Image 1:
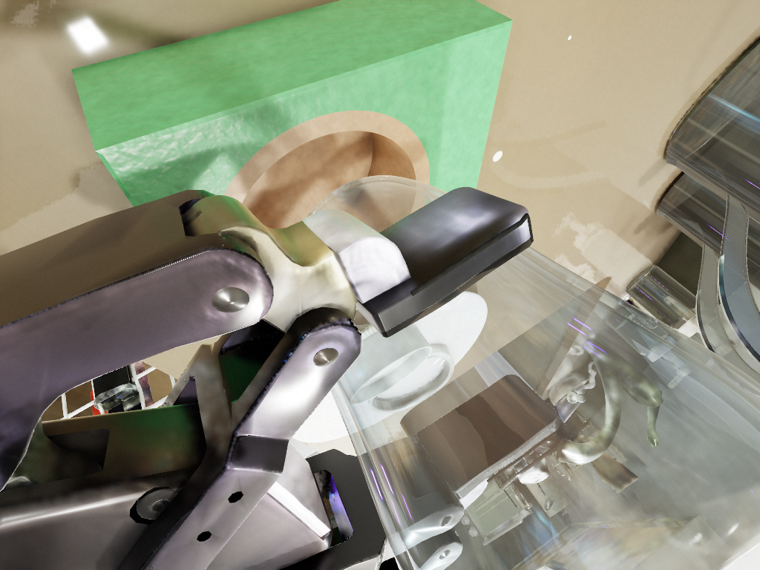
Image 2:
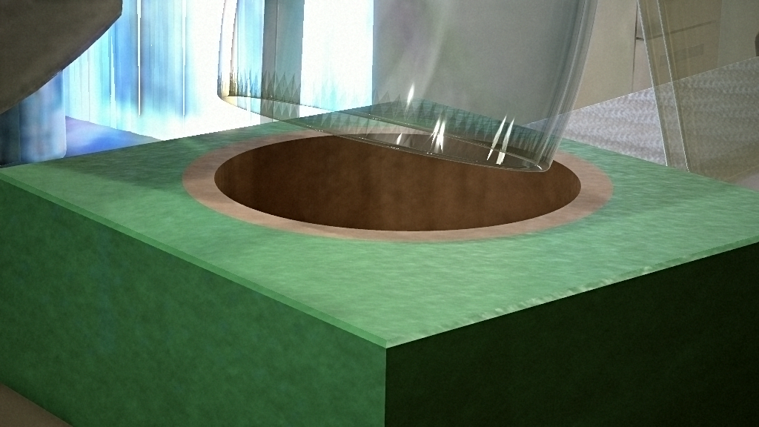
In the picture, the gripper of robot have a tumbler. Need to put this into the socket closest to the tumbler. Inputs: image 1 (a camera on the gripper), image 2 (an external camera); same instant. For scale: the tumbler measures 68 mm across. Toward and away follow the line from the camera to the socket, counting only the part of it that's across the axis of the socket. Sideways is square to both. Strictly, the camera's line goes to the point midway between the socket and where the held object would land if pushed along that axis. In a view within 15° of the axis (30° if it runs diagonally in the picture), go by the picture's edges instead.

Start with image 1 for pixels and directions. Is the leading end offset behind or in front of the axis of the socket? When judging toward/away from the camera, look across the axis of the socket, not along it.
Behind
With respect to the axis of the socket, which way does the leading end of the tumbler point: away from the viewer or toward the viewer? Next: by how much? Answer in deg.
21 deg away
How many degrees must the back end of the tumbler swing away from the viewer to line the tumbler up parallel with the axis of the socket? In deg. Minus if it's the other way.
21
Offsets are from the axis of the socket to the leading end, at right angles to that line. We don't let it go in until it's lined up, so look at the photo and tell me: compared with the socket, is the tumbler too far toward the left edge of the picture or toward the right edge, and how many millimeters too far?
Toward the right edge, 4.7 mm
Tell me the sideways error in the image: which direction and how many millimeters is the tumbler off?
Right, 4.7 mm
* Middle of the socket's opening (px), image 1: [332, 225]
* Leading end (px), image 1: [374, 258]
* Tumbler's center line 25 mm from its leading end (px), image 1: [402, 291]
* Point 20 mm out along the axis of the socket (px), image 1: [360, 262]
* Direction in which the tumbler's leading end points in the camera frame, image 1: [-0.38, -0.48, 0.79]
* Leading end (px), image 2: [382, 135]
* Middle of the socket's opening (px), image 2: [397, 177]
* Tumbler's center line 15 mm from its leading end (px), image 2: [399, 56]
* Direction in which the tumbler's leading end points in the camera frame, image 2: [-0.22, 0.98, -0.03]
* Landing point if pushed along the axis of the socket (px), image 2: [380, 198]
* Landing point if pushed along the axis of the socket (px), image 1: [358, 238]
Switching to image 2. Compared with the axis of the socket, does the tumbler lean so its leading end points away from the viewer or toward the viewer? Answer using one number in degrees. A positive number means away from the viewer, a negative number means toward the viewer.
-18
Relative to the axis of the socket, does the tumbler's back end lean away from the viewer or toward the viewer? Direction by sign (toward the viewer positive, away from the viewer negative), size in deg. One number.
-18
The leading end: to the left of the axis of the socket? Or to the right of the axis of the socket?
Left
